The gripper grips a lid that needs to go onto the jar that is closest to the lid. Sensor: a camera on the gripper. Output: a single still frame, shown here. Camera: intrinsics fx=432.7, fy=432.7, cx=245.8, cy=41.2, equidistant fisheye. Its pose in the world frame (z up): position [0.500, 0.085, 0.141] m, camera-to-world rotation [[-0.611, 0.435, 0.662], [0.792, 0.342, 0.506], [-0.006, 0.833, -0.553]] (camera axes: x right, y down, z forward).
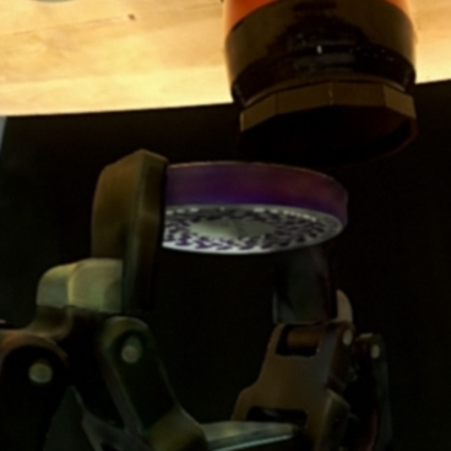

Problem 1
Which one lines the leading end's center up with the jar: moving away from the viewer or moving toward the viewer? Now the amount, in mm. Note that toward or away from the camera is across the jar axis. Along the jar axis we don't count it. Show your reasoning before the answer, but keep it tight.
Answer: Leading end at [231, 203], jar at [328, 143]
Gap along the axis ≈ 21.1 mm
Pushed straight on, it lands at [232, 137]
Its miss has a component of 9.8 px toward the viewer
Scale that way ≈ 1.09 px/mm
Offset = 9.8 / 1.09 = 9.0 mm
=> away, 9.0 mm
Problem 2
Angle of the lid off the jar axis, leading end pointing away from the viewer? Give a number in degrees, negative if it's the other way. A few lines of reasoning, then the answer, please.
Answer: If it were straight, the lid would be seen about 78° from end-on
It's seen about 74° from end-on
Its rear end leans 78 - 74 = 4° toward the viewer, so its leading end points away from the viewer
=> 4
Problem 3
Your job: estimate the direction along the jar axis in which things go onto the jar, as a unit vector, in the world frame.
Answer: [0.00, 0.00, -1.00]
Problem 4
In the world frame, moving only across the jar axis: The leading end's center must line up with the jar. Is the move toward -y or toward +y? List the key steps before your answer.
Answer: Move to the right ≈ 30.3 mm, along [-0.68, 0.74, 0.00]
Move away from the viewer ≈ 8.9 mm, along [0.74, 0.68, 0.00]
y: 30.3 × 0.74 + 8.9 × 0.68 = 28.5 mm
=> +y
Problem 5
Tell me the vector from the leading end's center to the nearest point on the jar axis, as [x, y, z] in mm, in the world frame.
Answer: [-13.9, 28.4, 0.0]
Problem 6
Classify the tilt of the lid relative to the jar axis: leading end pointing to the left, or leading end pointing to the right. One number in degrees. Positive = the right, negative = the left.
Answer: -1
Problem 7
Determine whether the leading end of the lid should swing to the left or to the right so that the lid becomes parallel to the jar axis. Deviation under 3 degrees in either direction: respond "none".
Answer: none
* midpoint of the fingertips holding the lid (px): [230, 177]
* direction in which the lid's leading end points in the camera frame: [-0.01, -0.79, 0.62]
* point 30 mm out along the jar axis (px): [334, 234]
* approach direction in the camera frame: [0.01, -0.83, 0.55]
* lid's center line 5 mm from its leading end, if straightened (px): [231, 220]
